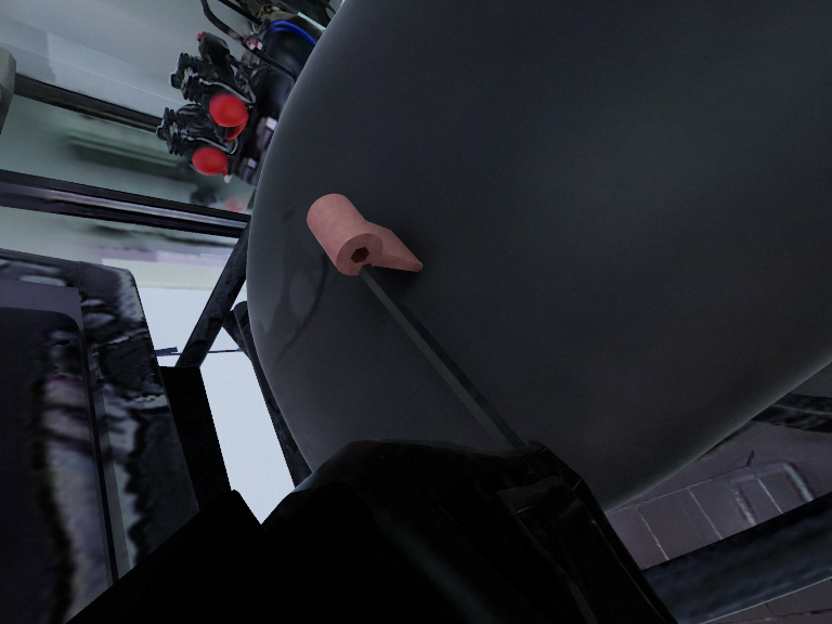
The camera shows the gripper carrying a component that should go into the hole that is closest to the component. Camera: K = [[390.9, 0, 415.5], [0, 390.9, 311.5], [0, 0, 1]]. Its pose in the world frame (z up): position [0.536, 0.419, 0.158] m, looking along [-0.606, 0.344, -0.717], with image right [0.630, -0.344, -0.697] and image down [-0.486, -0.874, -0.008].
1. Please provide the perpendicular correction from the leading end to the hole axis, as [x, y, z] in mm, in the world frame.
[2.5, 0.8, 1.1]
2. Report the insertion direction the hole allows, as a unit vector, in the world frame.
[-0.32, 0.95, 0.00]
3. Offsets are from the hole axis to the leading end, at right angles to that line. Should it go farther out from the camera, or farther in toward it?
Farther in toward the camera, 2 mm.
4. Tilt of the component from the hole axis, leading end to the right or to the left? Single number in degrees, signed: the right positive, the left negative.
-2
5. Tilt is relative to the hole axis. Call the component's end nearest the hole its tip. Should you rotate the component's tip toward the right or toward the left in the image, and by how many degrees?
Toward the right, 2°
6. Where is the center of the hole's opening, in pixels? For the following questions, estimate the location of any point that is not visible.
(360, 255)
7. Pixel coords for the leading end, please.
(365, 270)
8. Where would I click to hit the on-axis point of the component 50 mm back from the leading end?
(464, 389)
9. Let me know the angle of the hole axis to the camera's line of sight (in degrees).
47°
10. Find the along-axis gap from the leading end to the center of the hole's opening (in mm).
4 mm
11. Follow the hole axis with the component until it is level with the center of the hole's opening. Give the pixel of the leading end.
(359, 262)
